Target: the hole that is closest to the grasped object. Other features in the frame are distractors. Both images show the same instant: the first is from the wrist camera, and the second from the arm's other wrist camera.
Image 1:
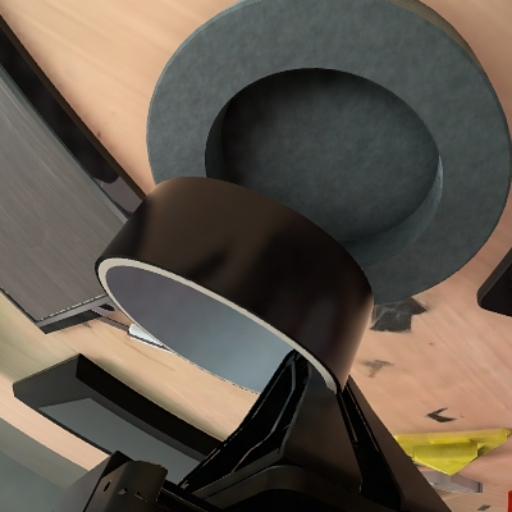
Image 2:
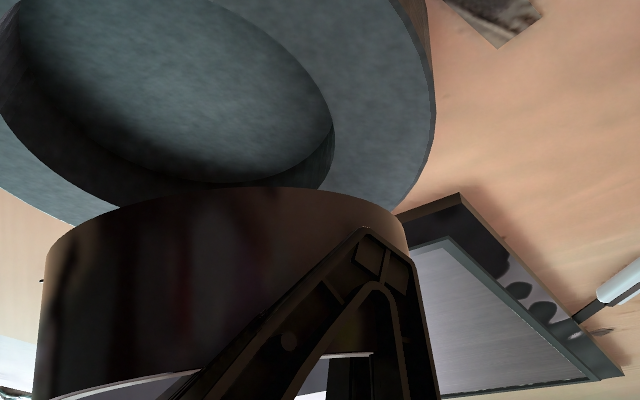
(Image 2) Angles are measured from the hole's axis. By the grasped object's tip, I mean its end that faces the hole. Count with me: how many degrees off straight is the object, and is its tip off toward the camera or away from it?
6 degrees, toward the camera.
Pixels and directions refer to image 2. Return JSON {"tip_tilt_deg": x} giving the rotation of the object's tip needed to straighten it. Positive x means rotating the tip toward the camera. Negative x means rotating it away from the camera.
{"tip_tilt_deg": -6}
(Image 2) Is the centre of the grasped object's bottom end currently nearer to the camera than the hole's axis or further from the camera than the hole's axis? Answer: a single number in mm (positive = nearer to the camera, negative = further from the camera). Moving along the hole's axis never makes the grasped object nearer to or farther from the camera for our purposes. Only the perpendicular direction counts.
-9.5
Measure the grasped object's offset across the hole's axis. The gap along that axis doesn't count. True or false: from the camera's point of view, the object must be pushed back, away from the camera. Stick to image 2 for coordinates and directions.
False
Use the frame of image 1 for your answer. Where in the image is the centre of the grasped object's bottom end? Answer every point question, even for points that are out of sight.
[251, 269]
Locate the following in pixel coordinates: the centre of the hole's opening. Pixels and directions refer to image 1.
[319, 184]
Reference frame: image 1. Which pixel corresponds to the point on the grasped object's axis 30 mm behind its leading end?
[209, 343]
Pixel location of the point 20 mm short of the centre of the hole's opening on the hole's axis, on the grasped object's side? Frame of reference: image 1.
[309, 220]
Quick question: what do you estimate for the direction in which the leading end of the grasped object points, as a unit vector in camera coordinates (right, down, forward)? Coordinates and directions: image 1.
[0.39, -0.66, 0.65]
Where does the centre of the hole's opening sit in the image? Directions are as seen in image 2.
[169, 135]
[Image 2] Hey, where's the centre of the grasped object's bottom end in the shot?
[237, 265]
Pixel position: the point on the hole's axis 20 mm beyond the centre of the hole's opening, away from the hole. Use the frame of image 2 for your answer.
[148, 198]
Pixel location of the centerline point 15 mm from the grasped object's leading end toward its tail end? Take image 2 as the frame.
[241, 324]
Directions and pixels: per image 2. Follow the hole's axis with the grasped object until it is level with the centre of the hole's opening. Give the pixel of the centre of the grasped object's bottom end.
[253, 180]
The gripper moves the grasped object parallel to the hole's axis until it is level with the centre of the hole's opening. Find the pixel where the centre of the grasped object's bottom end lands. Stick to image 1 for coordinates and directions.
[271, 218]
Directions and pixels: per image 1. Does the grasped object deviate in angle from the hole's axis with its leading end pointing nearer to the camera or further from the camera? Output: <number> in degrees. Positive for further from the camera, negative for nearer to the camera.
-14
